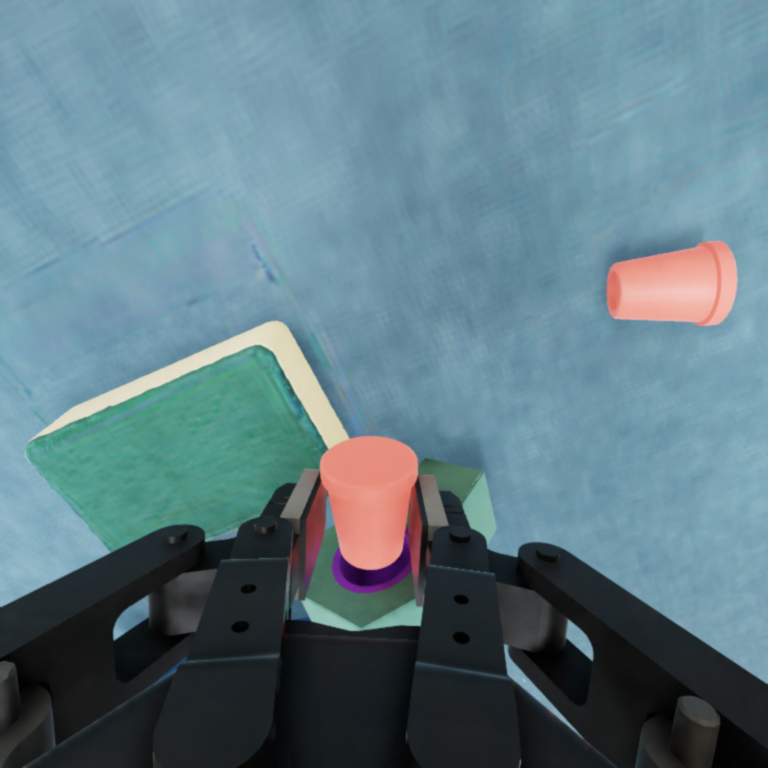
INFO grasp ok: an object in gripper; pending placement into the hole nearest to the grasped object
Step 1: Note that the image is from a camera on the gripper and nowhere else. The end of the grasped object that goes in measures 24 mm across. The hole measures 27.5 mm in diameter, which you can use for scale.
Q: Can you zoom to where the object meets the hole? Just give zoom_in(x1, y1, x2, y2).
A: zoom_in(210, 370, 510, 670)
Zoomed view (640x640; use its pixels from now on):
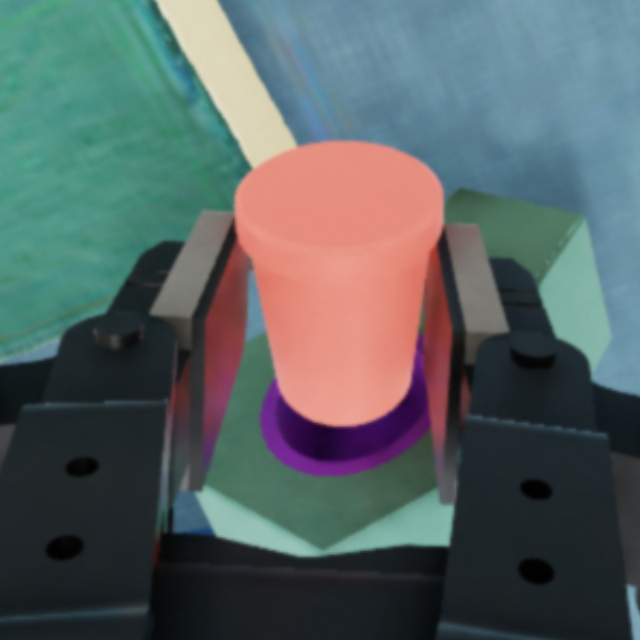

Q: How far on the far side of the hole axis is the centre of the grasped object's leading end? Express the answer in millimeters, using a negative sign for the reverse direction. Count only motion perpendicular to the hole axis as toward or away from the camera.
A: -11.8

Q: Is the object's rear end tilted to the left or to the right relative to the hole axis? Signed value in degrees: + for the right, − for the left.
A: 14
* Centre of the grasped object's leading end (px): [344, 379]
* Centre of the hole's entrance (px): [353, 393]
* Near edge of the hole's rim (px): [375, 452]
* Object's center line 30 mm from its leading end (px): [339, 213]
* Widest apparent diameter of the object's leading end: 134 px
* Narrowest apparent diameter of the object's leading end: 95 px
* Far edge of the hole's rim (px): [334, 343]
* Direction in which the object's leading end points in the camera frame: [0.01, 0.92, 0.40]
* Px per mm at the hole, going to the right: 6.0

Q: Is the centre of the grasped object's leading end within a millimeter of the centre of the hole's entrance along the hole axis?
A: No
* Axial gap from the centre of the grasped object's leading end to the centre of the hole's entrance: 14.2 mm
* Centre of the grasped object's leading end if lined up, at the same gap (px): [330, 330]
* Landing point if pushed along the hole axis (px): [369, 444]
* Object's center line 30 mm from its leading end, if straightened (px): [286, 223]
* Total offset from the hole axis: 11.8 mm
